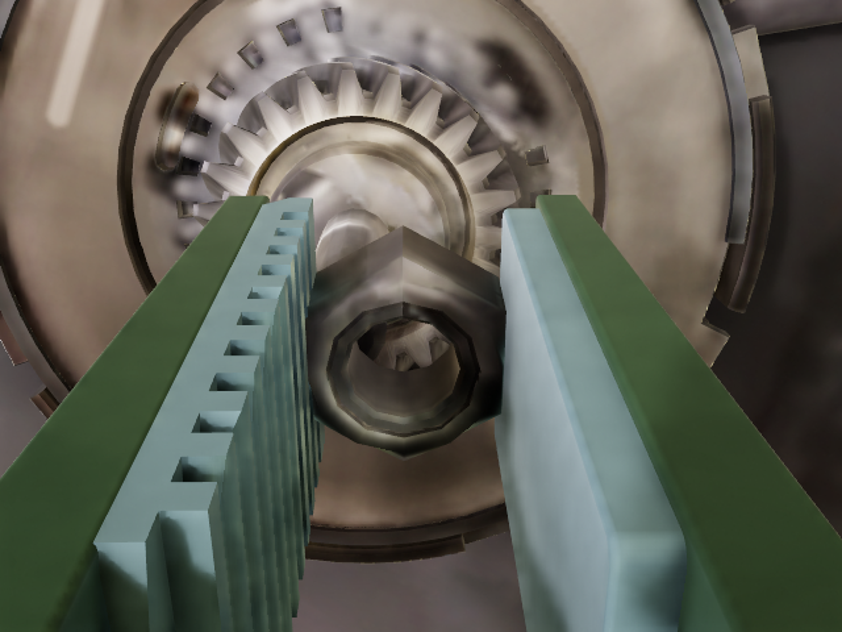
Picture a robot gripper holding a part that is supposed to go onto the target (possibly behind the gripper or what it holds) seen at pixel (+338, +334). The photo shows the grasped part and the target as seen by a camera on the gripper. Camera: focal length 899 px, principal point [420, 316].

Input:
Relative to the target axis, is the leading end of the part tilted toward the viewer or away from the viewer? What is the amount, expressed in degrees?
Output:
Toward, 7 degrees

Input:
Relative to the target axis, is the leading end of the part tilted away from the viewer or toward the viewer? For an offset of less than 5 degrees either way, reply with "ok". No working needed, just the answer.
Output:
Toward

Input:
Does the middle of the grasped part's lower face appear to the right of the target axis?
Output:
Yes

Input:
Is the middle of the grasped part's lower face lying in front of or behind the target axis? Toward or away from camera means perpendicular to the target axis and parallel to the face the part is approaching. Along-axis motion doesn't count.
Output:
In front

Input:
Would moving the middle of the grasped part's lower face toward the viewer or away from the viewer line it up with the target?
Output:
Away

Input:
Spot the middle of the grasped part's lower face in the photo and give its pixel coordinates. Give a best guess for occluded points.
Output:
[403, 326]

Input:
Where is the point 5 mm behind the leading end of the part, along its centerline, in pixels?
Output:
[403, 352]

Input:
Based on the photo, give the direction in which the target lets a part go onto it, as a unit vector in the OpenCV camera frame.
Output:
[-0.02, -0.32, 0.95]

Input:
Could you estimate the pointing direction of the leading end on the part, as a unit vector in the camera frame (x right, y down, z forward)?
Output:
[-0.01, -0.44, 0.90]

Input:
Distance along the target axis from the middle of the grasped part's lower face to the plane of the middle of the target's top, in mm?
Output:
3.0 mm

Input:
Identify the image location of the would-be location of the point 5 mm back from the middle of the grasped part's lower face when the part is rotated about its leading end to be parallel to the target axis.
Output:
[403, 346]

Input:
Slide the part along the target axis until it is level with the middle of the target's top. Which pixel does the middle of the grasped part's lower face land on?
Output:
[403, 315]

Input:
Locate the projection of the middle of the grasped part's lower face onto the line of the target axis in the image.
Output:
[335, 345]
